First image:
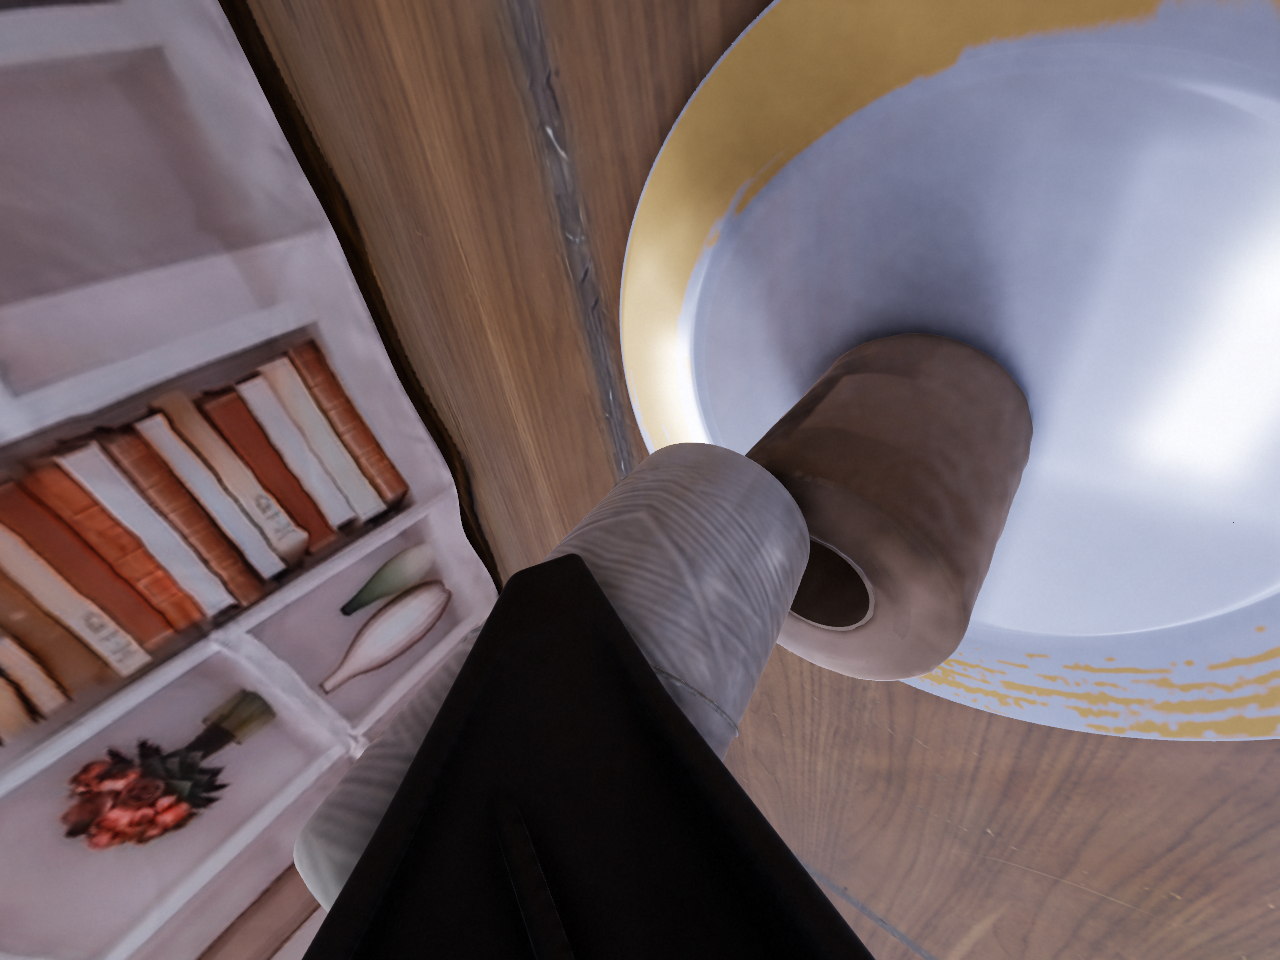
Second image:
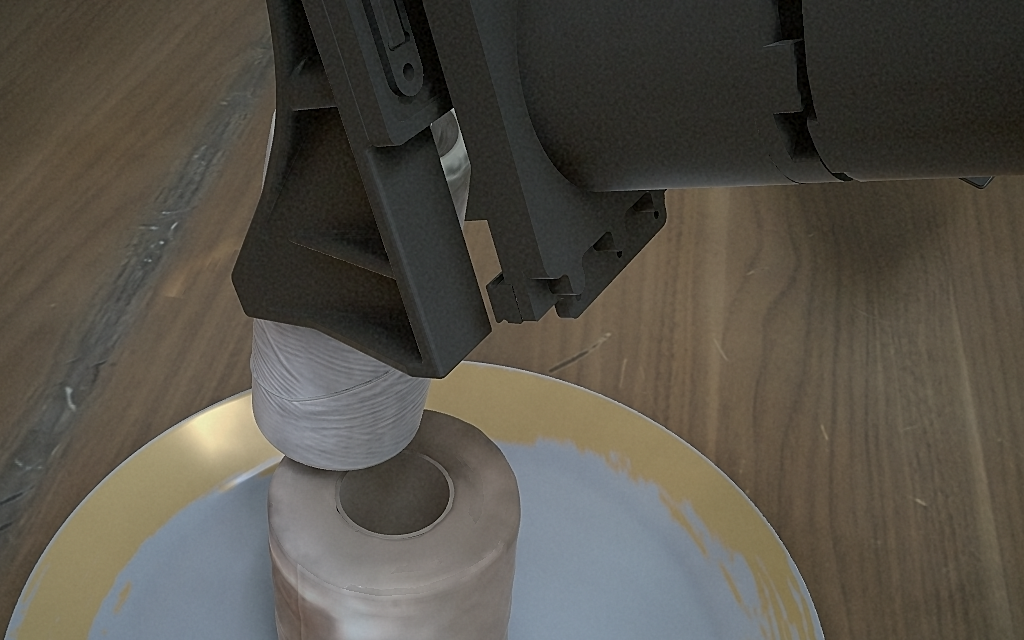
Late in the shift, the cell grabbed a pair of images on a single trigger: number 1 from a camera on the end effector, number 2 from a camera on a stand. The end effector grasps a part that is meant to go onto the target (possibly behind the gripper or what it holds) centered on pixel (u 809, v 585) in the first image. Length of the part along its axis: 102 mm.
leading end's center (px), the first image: [719, 516]
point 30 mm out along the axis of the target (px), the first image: [754, 670]
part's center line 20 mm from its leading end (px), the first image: [684, 568]
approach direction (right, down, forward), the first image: [0.61, -0.55, 0.57]
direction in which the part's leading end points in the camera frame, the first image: [0.52, -0.57, 0.64]
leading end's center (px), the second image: [336, 413]
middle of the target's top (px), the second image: [396, 490]
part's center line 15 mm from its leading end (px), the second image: [341, 376]
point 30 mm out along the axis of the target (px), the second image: [396, 414]
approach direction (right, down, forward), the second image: [-0.06, 0.76, 0.64]
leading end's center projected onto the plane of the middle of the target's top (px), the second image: [337, 429]
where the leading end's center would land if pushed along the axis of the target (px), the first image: [732, 502]

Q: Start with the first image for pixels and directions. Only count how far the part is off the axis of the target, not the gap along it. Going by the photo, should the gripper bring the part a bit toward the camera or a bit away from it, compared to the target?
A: A bit away from the camera, 8.5 mm.

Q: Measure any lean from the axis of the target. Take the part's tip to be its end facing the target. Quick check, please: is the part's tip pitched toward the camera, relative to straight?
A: No

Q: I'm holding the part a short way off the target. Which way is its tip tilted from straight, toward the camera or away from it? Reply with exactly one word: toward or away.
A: away

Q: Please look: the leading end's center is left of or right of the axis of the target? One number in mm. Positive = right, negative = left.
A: -28.7

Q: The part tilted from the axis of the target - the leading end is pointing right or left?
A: left
